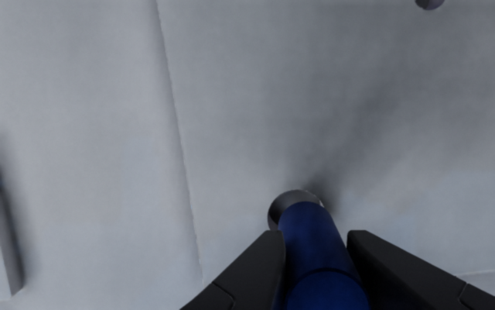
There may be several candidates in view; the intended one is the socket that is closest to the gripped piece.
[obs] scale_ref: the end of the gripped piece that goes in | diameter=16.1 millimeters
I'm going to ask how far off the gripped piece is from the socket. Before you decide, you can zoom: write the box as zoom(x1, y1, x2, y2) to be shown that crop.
zoom(220, 110, 420, 310)
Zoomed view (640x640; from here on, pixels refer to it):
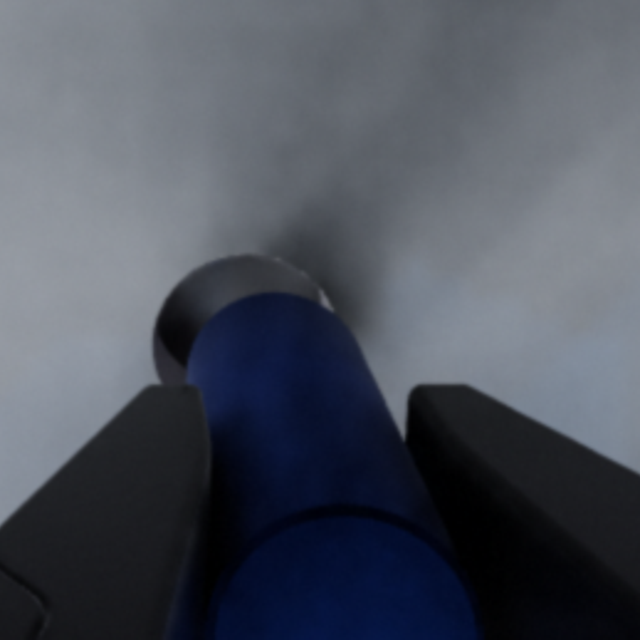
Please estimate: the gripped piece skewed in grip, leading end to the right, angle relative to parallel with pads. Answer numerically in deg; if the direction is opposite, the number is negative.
1
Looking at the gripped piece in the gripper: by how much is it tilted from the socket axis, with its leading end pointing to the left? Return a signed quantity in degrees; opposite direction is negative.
0
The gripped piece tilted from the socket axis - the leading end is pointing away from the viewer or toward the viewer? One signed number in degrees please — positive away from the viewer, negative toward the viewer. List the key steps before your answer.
Leading end at (275, 375)
30 mm back along its center line: (311, 506)
If it were straight, that would be at (313, 514)
The difference has a component of 8.3 px toward the viewer
At about 13.59 px/mm, that's 8.3 / 13.59 = 0.6 mm
Its tail end leans asin(0.6 / 30) = 1° that way, so its leading end points away from the viewer
Final answer: 1
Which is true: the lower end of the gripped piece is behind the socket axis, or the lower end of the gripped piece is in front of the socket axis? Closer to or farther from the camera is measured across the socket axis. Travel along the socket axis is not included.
behind
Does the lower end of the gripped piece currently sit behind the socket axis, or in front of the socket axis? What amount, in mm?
behind, 1.6 mm
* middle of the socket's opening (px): (245, 344)
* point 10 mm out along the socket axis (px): (253, 379)
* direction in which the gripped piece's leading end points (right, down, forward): [0.04, -0.15, 0.99]
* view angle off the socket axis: 18°
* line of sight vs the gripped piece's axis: 18°
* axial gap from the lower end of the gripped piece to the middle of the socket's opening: 5.7 mm
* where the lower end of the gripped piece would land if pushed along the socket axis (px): (270, 355)
